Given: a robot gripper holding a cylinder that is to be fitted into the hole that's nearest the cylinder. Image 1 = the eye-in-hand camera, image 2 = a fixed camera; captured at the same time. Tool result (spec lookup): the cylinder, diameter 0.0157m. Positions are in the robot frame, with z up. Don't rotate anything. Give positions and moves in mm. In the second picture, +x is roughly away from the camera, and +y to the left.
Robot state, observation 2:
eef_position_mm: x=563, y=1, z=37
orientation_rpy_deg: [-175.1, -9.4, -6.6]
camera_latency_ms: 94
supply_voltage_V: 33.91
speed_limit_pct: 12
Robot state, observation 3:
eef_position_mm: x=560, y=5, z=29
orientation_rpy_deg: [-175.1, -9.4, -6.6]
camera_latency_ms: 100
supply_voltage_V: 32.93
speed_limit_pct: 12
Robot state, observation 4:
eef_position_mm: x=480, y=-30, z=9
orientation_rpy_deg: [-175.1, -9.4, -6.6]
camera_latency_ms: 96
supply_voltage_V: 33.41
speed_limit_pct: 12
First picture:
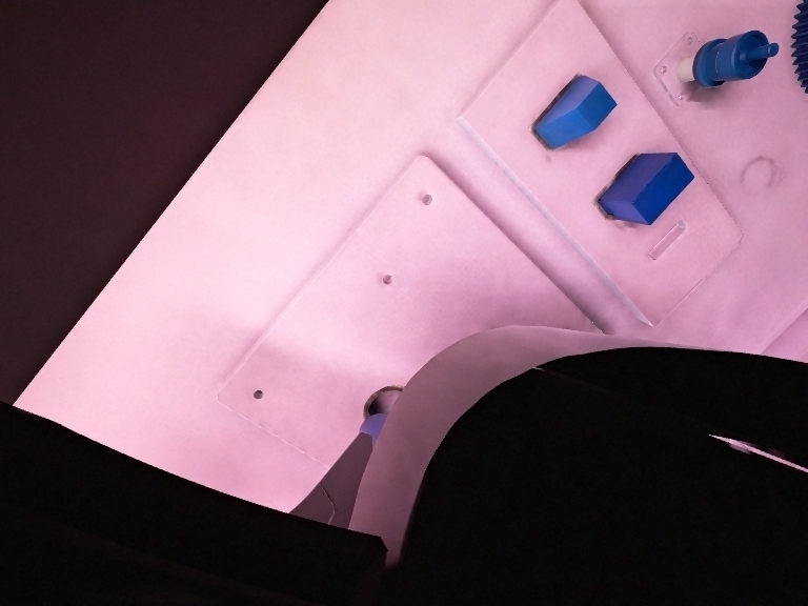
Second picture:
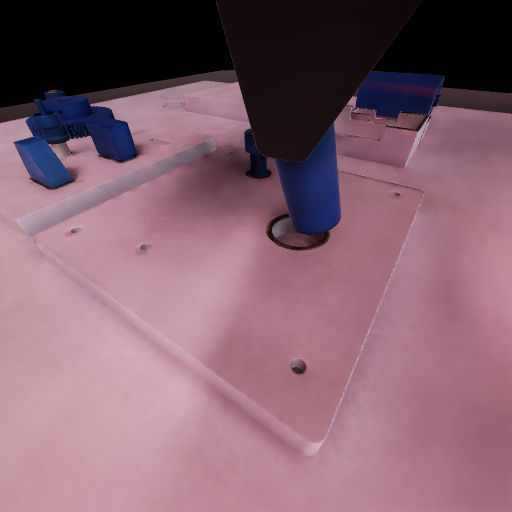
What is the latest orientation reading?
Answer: [-175.1, -9.4, -6.6]
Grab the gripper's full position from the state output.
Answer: x=480, y=-30, z=9
